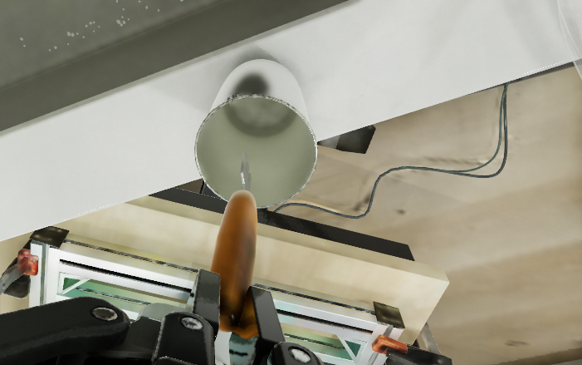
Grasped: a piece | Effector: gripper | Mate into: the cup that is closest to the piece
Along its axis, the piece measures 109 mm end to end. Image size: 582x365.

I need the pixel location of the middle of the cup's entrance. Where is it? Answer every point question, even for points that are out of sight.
(255, 155)
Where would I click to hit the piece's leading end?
(247, 164)
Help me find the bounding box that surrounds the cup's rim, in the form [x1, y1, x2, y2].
[197, 98, 314, 206]
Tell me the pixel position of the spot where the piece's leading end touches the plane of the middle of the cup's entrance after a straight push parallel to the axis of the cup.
(250, 146)
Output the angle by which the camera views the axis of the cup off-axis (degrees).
25 deg
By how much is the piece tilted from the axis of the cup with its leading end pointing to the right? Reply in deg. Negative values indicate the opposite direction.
+1
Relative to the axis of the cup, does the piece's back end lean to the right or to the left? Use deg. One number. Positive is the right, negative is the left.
-1
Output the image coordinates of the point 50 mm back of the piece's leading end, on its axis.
(239, 217)
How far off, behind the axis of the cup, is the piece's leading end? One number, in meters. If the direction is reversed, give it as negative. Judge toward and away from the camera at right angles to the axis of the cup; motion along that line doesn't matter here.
-0.0050
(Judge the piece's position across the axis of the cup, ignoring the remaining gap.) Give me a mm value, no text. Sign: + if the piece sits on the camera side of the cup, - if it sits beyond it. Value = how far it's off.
5.0
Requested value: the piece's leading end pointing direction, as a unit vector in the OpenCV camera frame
[0.07, -0.51, 0.85]
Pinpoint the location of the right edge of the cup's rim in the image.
(314, 162)
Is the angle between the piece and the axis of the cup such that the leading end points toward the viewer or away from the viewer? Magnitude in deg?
0 deg
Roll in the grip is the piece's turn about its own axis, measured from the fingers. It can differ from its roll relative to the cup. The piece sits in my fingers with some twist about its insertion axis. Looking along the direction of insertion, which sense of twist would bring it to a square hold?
Clockwise
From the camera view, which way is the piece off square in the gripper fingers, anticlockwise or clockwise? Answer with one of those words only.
anticlockwise
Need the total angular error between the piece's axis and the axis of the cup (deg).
1 deg
